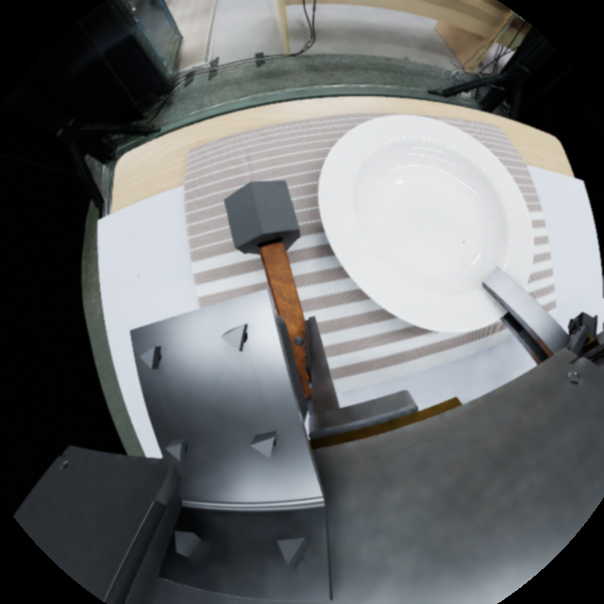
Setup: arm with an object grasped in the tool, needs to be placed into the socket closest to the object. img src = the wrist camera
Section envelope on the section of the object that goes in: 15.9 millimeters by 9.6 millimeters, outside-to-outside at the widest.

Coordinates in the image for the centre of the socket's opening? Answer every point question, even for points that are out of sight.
(269, 242)
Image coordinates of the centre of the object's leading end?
(270, 245)
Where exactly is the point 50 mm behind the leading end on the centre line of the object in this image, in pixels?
(292, 323)
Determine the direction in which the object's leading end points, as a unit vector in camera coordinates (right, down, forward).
[-0.28, -0.96, -0.01]
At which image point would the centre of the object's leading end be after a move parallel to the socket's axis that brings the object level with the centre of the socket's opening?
(269, 241)
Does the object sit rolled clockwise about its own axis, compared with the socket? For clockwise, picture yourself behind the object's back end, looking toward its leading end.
yes
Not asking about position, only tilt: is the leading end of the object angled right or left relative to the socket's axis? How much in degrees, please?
left, 1°
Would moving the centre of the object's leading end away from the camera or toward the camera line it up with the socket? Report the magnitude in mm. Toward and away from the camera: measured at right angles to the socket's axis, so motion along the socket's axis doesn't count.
Hard to tell from this view: somewhere between 2.0 mm toward and 10.0 mm away. A closer look or another angle would help.
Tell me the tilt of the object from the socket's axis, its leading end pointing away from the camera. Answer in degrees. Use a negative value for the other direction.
1
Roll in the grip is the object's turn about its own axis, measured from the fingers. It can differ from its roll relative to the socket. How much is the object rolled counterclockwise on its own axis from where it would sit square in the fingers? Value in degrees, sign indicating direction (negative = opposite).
-11
